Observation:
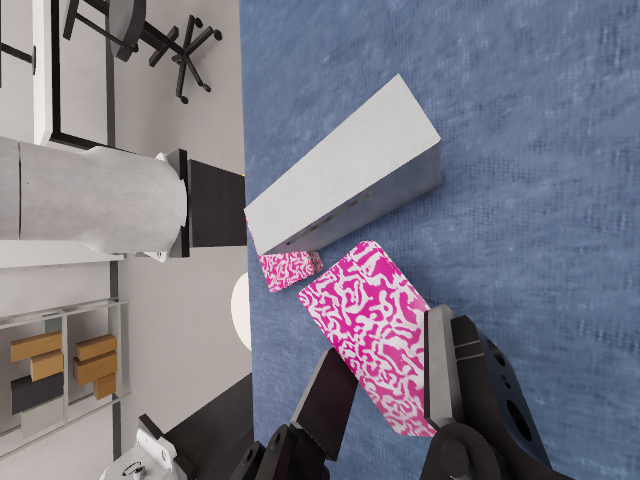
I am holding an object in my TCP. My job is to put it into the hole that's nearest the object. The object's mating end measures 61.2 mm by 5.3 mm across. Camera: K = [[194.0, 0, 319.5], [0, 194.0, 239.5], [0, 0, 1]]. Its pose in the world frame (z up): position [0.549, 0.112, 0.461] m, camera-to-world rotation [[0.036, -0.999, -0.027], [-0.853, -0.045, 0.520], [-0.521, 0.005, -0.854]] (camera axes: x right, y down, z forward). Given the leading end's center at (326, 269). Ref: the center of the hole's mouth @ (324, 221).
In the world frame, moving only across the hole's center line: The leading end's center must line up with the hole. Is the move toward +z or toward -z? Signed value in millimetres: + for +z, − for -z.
-10.1
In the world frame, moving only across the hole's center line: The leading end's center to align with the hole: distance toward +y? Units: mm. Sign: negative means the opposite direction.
-3.5
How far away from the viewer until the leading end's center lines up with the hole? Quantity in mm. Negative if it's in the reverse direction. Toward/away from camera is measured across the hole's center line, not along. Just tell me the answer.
+7.1
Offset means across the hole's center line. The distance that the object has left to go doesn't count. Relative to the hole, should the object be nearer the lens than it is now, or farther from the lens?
Farther
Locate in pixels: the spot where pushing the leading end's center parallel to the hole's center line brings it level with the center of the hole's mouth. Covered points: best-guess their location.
(308, 224)
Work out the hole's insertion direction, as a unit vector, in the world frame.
[0.88, 0.47, 0.00]
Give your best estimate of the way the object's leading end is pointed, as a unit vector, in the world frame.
[0.74, 0.64, 0.20]
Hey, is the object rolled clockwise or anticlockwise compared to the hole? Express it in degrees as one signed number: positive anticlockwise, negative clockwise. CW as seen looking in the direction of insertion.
+11
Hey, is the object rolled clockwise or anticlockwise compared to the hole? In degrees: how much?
anticlockwise, 11°
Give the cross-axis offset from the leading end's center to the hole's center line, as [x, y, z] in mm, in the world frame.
[1.9, -3.5, -10.1]
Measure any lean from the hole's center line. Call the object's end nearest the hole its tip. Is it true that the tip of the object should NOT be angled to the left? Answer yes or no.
yes
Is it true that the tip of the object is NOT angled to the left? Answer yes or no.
no
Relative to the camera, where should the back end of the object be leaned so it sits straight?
Toward the camera
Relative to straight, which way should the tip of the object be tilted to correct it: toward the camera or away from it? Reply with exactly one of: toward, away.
away
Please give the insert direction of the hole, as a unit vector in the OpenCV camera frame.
[-0.37, -0.90, 0.22]
